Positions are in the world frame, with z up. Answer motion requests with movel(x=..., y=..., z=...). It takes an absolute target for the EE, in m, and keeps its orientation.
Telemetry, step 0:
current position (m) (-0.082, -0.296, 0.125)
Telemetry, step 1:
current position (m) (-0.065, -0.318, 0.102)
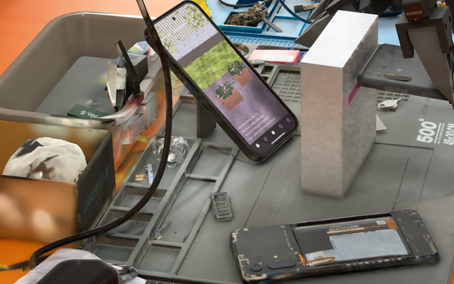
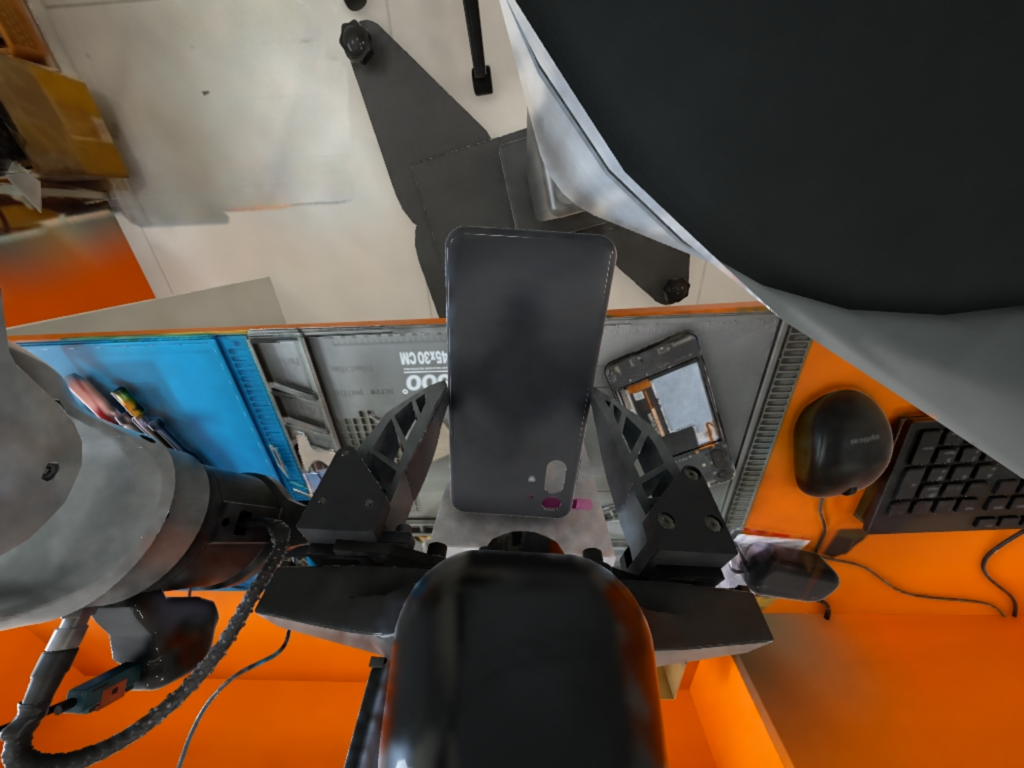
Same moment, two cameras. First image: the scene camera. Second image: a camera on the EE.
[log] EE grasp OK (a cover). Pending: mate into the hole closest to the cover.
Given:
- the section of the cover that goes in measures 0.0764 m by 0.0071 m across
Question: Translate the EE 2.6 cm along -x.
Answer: movel(x=-0.091, y=-0.318, z=0.102)
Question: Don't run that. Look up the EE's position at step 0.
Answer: (-0.082, -0.296, 0.125)
